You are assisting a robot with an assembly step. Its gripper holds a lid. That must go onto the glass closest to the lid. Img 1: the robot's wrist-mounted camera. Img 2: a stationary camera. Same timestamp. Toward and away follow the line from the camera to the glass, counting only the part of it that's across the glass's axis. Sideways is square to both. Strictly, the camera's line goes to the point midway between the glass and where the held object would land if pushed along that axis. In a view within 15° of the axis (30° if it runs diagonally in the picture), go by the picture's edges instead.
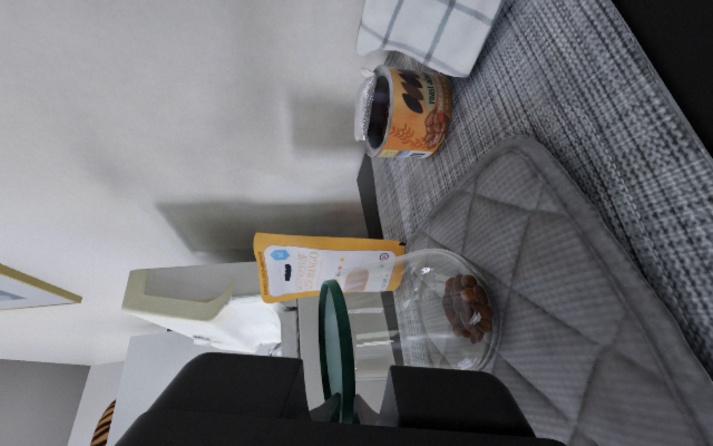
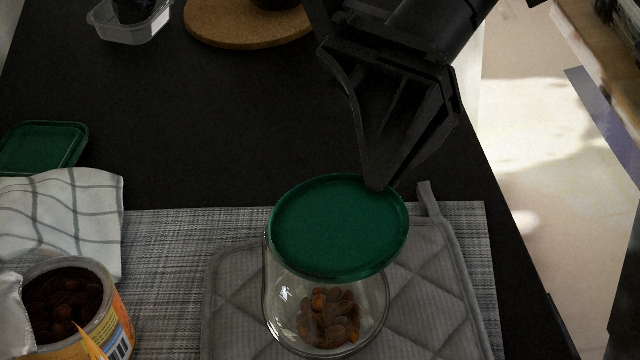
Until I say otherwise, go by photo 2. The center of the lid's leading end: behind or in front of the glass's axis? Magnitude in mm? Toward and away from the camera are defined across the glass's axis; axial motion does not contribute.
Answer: 6.3 mm in front
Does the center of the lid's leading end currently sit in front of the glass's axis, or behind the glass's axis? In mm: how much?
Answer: 6.3 mm in front
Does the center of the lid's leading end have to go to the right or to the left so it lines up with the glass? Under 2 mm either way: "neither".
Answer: left
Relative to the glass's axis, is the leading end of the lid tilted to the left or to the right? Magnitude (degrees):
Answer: 1.0 deg right
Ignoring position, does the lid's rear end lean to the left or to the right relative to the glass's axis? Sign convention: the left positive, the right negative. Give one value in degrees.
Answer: 1.0
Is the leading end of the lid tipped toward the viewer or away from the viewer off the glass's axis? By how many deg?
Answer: 1.1 deg toward
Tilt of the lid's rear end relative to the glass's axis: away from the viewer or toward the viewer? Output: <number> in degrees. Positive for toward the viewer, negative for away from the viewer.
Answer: -1.1
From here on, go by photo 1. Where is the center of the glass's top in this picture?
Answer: [341, 322]
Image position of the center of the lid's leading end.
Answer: [337, 347]
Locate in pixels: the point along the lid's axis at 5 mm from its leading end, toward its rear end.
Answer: [329, 349]
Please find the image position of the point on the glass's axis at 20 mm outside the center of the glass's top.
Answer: [311, 326]
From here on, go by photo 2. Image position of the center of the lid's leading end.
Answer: [337, 228]
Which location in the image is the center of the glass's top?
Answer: [314, 228]
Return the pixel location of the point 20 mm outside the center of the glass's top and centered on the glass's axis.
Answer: [311, 206]
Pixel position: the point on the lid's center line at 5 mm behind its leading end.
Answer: [337, 222]
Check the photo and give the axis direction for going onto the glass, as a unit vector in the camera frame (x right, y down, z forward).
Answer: [0.09, 0.72, 0.69]
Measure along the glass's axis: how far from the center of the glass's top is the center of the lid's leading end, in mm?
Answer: 4.0 mm
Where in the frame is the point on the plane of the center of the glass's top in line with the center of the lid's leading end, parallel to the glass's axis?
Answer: [338, 232]
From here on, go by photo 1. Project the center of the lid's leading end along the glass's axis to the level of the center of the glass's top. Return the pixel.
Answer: [342, 346]
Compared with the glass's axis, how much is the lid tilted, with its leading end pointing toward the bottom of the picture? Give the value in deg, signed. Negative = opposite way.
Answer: 1.0
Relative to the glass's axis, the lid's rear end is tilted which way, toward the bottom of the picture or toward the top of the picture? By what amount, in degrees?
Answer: 1.0 deg up
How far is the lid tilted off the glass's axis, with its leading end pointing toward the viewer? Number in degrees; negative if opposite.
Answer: -1.0
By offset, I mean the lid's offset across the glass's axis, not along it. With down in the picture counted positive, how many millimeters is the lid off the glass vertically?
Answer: 15.0 mm
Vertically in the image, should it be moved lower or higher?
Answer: Higher
